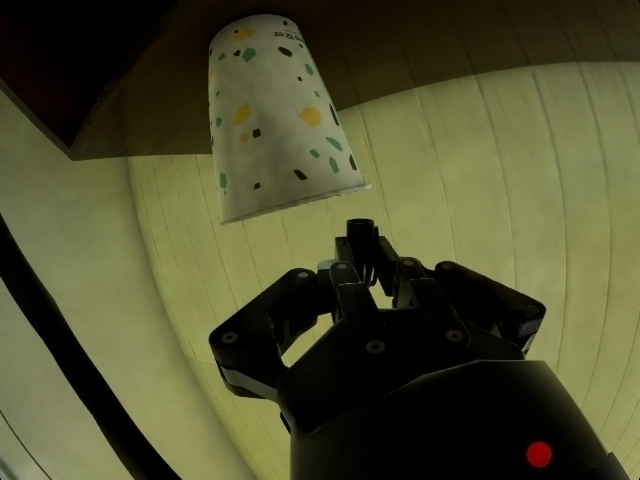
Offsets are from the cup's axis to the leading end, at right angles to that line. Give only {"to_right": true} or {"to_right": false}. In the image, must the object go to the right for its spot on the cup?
{"to_right": false}

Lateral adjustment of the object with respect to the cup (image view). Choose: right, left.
Left

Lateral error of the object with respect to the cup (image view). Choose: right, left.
Right

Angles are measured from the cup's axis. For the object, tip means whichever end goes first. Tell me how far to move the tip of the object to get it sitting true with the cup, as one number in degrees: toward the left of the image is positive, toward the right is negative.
12°

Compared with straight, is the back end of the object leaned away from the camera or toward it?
Away from the camera
